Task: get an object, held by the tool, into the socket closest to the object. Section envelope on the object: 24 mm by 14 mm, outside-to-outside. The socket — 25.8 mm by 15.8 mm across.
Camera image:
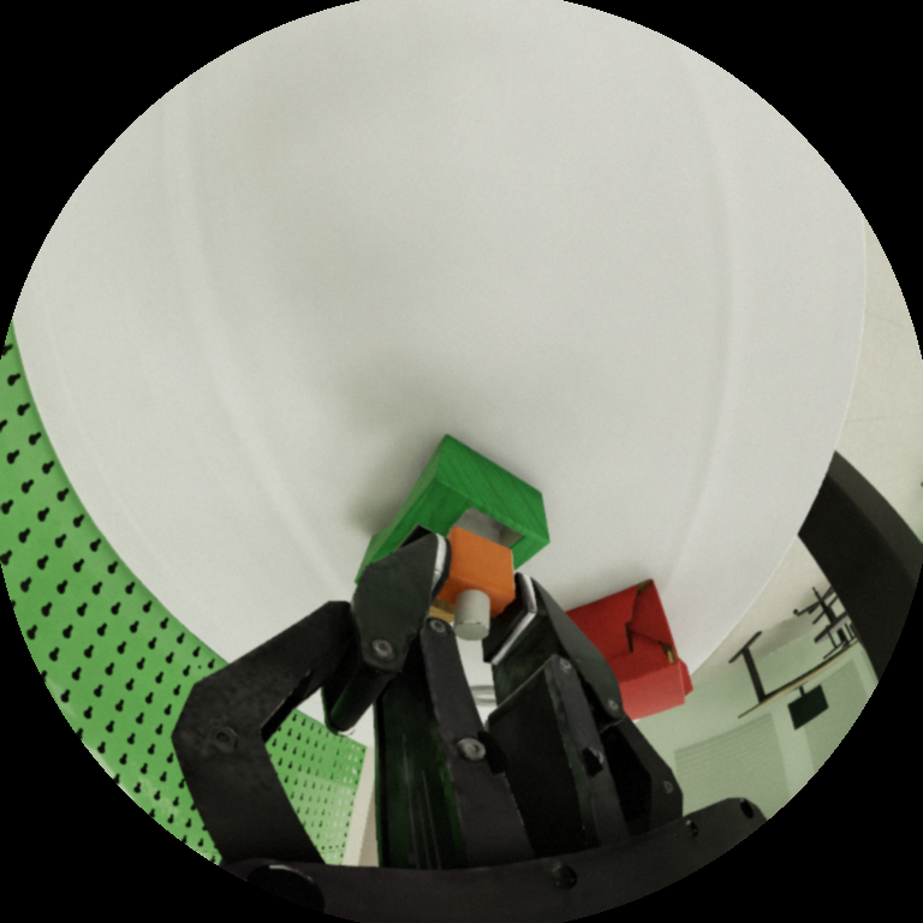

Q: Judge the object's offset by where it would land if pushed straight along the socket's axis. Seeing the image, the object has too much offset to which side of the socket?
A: The left
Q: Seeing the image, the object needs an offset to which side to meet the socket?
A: The right
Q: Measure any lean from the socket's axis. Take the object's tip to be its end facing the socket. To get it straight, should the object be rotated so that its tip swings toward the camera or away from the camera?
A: Toward the camera
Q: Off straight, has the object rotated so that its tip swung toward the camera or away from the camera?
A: Away from the camera
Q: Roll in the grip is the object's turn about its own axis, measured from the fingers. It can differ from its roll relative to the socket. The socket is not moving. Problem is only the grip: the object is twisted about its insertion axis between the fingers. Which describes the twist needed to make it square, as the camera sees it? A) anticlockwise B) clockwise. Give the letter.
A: B
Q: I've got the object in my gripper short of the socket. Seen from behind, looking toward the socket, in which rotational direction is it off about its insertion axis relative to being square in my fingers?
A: Counter-clockwise
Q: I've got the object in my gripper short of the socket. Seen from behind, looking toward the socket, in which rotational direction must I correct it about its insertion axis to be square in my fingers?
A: Clockwise
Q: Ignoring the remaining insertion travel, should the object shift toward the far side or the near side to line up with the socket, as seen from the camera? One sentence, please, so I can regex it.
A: It should shift toward the far side.
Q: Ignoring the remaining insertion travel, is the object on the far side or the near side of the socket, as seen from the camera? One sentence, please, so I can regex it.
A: It is on the near side.
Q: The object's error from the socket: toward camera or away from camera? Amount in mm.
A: Toward camera, 7.9 mm.
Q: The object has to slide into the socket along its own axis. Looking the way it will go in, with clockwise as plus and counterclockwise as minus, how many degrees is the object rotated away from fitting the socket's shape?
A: -7°
